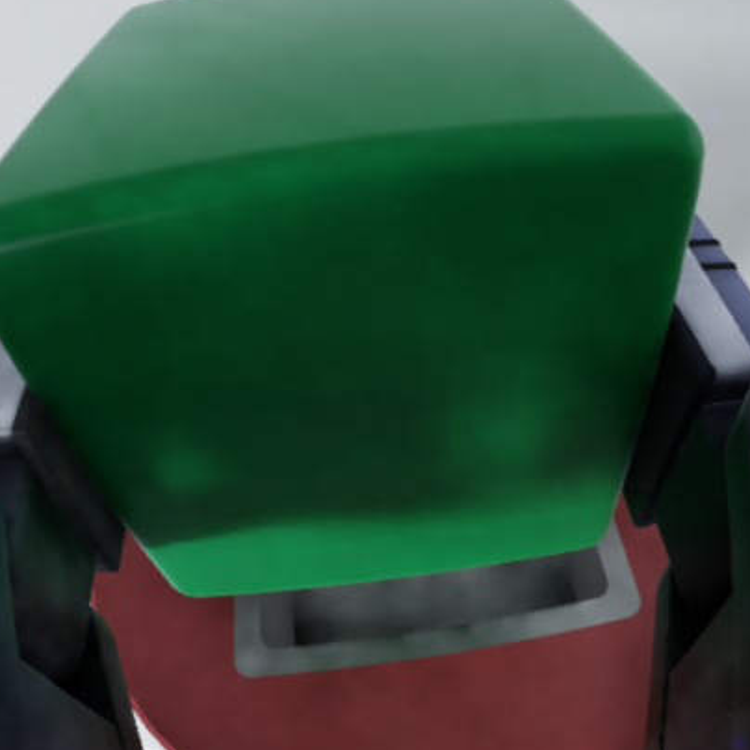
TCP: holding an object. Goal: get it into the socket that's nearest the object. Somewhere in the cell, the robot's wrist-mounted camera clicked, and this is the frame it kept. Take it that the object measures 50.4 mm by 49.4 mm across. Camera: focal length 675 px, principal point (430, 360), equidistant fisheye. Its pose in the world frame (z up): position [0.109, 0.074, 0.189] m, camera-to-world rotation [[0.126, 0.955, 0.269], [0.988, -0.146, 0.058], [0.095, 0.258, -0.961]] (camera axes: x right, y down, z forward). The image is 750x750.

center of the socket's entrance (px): (414, 479)
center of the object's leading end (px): (374, 412)
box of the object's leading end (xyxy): [179, 273, 609, 603]
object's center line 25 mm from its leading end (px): (348, 259)
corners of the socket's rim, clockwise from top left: (262, 384), (530, 345), (613, 595), (260, 650)
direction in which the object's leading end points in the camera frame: [0.05, 0.70, 0.71]
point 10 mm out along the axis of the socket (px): (408, 441)
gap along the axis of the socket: 21.3 mm
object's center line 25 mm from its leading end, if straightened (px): (346, 259)
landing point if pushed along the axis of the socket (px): (391, 499)
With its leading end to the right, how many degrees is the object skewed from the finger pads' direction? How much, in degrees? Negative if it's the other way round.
3.3
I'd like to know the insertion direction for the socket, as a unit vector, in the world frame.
[0.87, 0.00, -0.50]
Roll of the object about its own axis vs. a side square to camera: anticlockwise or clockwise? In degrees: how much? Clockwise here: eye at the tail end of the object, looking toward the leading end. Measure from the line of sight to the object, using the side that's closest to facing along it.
3.6 degrees clockwise
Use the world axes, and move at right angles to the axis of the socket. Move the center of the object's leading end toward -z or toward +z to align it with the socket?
-z
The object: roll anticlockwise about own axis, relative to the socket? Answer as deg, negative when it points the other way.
-0.9
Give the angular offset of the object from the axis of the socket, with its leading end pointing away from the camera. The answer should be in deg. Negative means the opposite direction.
0.2
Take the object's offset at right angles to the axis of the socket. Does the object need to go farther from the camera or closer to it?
Farther from the camera, by 3.1 mm.
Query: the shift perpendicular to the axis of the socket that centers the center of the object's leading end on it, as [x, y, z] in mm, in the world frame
[-1.6, 4.0, -2.7]
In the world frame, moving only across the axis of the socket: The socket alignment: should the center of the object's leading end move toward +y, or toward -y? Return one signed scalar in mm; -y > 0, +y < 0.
-4.0
